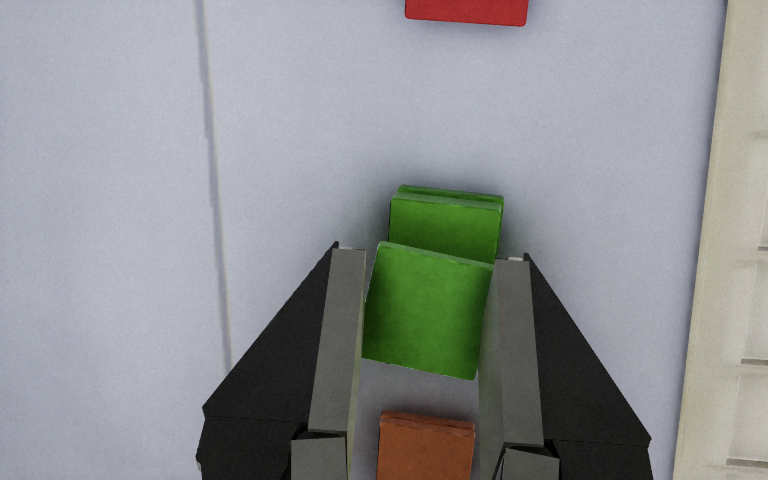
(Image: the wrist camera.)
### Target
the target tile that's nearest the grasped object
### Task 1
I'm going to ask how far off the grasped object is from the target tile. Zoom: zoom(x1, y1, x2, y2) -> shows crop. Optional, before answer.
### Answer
zoom(270, 100, 580, 410)
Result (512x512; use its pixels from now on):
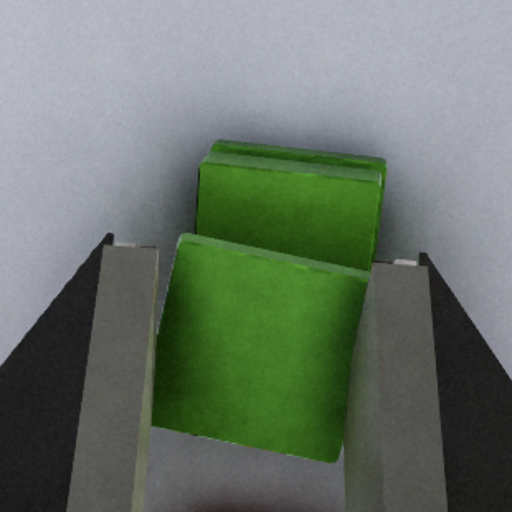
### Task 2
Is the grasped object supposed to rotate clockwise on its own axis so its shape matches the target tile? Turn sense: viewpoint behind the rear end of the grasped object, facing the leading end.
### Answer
no
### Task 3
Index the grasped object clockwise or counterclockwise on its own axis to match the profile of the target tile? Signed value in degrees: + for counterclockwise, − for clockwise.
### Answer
9
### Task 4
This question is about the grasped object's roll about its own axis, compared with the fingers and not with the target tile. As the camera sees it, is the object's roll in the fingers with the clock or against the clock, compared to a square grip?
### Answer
with the clock
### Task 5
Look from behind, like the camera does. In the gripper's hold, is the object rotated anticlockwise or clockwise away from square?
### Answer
It's rotated clockwise by 9 degrees.
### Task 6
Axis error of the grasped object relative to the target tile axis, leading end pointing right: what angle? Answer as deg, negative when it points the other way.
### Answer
-8
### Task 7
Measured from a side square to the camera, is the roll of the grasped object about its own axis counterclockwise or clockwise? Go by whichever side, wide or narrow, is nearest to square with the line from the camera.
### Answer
clockwise
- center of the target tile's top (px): (280, 256)
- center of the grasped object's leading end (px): (260, 345)
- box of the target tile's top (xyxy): [187, 160, 382, 348]
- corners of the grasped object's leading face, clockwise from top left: (180, 230), (389, 275), (335, 453), (138, 412)
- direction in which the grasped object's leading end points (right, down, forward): [0.04, -0.38, 0.92]
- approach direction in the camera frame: [0.17, -0.36, 0.92]
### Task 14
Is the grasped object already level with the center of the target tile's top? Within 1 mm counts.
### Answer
no
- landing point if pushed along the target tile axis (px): (284, 258)
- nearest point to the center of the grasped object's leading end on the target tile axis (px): (256, 343)
